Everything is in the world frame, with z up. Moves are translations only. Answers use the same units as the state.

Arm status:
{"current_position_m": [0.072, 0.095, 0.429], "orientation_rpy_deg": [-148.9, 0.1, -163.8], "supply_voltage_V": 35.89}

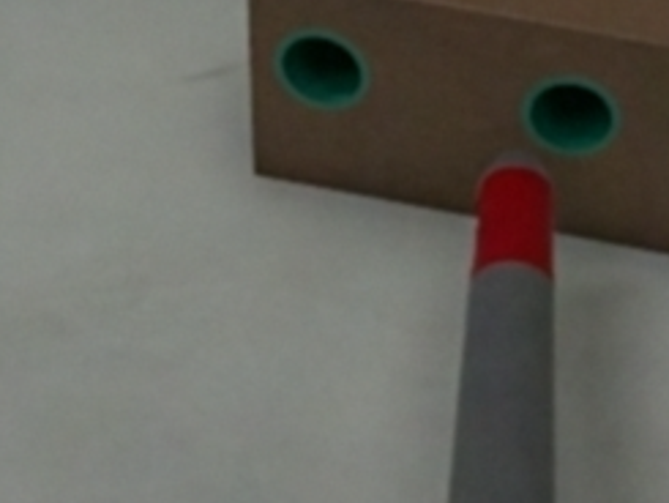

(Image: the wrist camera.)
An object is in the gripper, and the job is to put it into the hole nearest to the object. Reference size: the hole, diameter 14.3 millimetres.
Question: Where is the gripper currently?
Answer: [0.072, 0.095, 0.429]

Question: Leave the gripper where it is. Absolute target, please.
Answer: [0.072, 0.095, 0.429]
